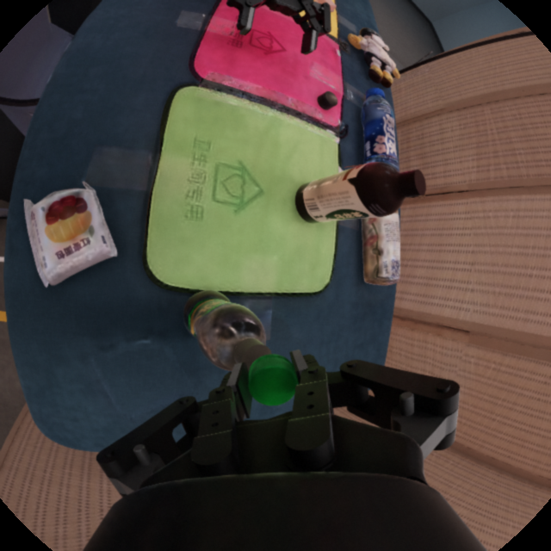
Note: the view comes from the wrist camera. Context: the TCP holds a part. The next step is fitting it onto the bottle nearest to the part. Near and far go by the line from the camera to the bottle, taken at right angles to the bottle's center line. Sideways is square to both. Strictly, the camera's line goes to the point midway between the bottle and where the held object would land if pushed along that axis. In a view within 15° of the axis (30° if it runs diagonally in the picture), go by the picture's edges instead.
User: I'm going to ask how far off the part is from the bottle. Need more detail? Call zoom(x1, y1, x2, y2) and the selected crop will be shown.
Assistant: zoom(220, 310, 320, 410)
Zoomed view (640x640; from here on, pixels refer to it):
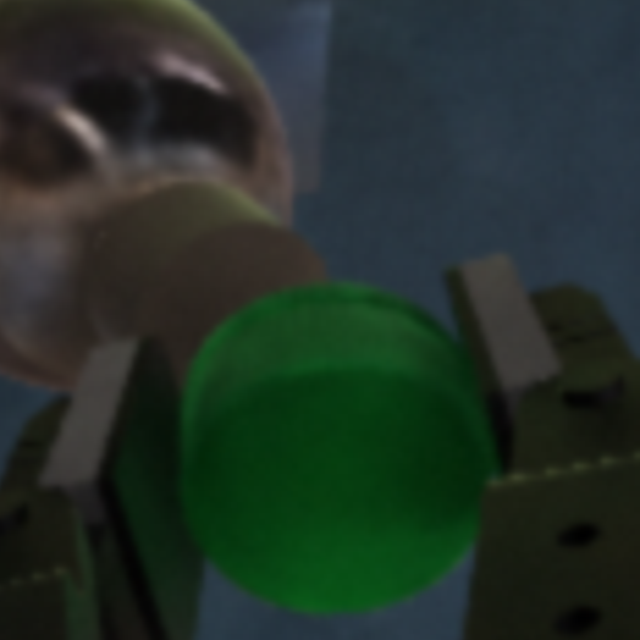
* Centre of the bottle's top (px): [236, 323]
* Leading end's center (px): [329, 409]
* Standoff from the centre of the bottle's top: 23 mm
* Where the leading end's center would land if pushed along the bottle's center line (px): [232, 325]
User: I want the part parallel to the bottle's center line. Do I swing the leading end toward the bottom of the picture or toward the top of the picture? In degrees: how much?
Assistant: Down, 20°
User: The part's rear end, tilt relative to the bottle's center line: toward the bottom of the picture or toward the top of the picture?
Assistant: Down
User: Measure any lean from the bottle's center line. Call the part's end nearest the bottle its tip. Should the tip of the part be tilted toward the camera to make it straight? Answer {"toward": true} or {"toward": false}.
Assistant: {"toward": true}
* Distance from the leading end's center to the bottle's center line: 0 mm
